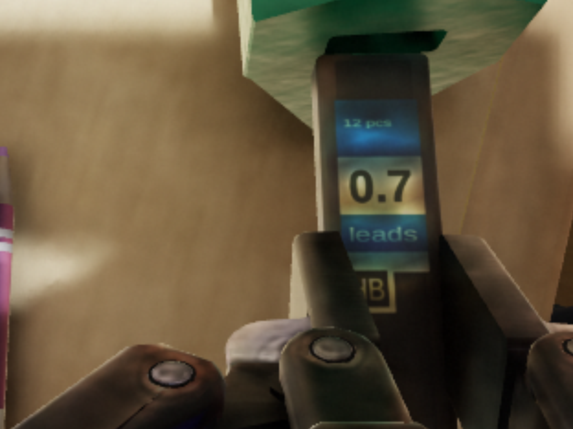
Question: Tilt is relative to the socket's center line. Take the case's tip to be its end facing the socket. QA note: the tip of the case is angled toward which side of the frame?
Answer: Right

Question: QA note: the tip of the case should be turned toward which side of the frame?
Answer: Left

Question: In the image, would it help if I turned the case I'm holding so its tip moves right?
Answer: No

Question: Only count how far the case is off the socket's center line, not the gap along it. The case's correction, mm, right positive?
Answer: 3 mm
